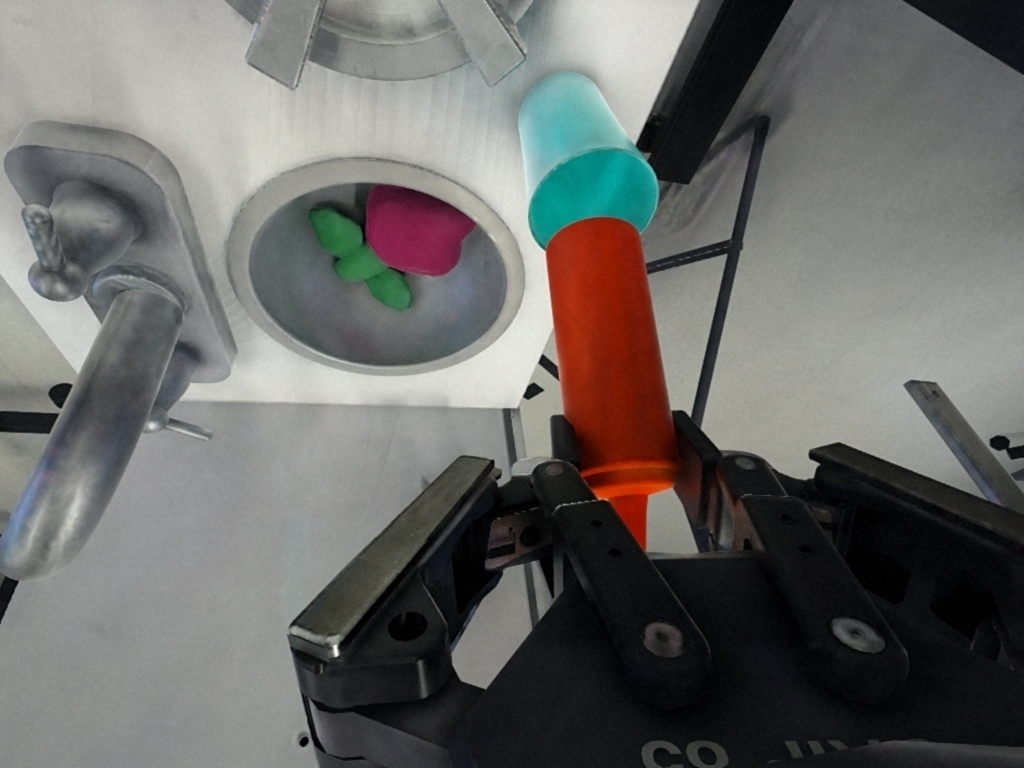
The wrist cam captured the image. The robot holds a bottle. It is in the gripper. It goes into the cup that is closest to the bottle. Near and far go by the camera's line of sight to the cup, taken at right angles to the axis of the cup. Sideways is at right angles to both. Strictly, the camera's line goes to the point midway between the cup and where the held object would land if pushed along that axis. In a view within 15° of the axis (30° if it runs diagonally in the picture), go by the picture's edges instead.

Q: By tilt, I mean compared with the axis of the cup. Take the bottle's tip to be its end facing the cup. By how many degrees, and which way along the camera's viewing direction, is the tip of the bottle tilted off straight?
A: 12° toward the camera
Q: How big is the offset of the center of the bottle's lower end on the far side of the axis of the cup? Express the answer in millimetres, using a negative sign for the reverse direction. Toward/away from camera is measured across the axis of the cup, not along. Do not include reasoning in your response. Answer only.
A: +10
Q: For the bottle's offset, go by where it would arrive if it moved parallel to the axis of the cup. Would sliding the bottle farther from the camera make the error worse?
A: Yes
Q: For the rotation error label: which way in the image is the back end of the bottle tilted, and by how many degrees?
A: Left, 8°
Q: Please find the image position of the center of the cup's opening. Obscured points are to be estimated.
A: (593, 211)
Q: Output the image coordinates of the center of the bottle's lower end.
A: (592, 246)
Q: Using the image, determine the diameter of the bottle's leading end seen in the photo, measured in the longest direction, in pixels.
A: 97
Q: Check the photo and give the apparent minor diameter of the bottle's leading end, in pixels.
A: 56
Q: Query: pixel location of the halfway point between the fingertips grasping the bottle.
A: (615, 437)
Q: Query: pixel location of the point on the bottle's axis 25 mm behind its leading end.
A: (600, 304)
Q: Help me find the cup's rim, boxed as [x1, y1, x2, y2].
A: [531, 151, 656, 259]
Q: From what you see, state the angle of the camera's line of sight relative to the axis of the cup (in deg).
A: 39
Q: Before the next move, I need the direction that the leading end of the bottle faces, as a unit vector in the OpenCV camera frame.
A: [-0.06, -0.93, 0.35]
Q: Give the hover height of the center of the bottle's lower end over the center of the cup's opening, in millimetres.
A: 7
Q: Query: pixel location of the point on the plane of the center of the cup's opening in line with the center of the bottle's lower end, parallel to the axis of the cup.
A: (588, 234)
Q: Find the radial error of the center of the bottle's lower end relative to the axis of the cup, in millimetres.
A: 11
